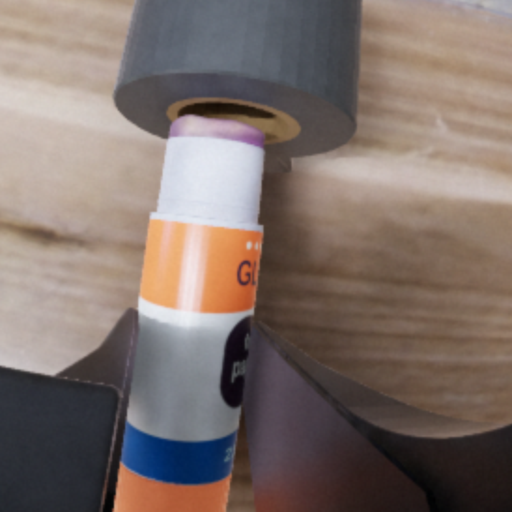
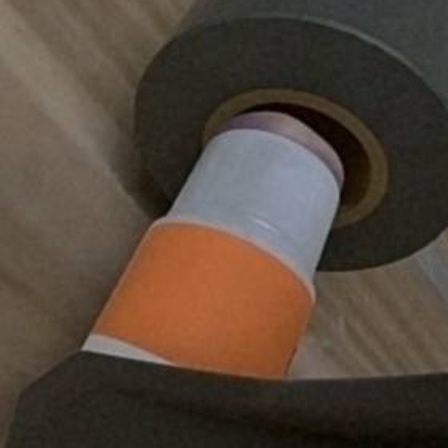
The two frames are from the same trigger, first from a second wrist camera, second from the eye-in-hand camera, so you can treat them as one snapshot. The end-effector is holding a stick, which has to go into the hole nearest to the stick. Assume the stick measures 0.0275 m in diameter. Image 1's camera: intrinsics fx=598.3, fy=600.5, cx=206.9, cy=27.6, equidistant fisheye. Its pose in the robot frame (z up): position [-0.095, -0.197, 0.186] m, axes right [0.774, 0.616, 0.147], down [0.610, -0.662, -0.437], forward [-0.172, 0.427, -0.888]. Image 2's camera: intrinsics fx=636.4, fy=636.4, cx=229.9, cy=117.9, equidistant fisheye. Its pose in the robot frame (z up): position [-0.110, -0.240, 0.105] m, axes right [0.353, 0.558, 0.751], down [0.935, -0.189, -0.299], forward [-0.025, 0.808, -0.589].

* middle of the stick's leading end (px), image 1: [218, 123]
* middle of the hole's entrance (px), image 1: [233, 123]
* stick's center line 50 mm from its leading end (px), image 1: [193, 324]
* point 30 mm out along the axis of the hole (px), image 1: [215, 241]
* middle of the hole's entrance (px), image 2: [292, 165]
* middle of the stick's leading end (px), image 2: [281, 154]
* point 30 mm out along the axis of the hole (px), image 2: [242, 304]
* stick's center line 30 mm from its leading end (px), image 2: [214, 302]
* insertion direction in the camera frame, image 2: [0.31, -0.63, 0.71]
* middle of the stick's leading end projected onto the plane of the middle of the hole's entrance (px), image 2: [282, 150]
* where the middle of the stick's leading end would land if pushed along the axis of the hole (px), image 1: [218, 120]

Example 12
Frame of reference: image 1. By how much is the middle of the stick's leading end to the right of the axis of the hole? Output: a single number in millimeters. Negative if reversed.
-4

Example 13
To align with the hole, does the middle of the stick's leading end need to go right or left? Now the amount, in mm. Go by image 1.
right, 4 mm

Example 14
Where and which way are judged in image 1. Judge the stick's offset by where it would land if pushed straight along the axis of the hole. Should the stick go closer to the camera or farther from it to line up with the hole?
Farther

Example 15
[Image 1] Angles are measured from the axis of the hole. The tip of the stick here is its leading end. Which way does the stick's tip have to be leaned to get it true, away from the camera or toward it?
Away

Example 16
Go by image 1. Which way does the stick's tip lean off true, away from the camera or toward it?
Toward

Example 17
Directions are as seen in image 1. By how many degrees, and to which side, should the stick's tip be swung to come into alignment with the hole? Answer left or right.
2 degrees, right

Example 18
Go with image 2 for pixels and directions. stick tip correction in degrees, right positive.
-3

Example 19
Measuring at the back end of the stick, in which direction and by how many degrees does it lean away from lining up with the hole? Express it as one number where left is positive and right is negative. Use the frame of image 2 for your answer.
+3°
